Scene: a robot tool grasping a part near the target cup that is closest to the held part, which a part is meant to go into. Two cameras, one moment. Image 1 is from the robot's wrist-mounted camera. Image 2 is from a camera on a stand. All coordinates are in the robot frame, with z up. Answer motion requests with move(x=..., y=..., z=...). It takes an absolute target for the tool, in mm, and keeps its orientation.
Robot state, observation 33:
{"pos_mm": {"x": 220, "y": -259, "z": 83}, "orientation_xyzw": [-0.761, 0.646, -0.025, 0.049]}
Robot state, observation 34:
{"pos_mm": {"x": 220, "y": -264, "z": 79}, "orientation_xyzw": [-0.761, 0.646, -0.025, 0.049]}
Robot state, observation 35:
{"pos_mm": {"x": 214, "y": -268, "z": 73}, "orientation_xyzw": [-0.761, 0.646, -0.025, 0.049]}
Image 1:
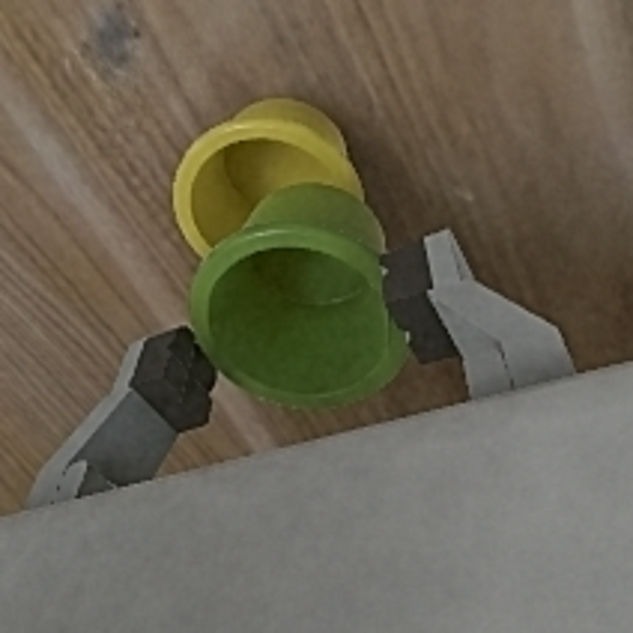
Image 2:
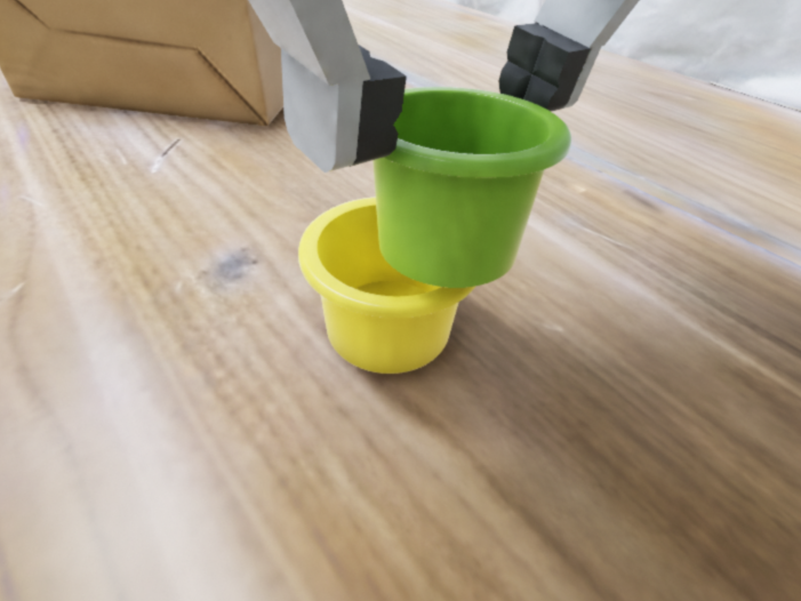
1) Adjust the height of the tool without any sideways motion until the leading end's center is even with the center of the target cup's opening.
move(x=214, y=-268, z=69)

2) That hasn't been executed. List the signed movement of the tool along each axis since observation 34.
{"x": -6, "y": -4, "z": -6}
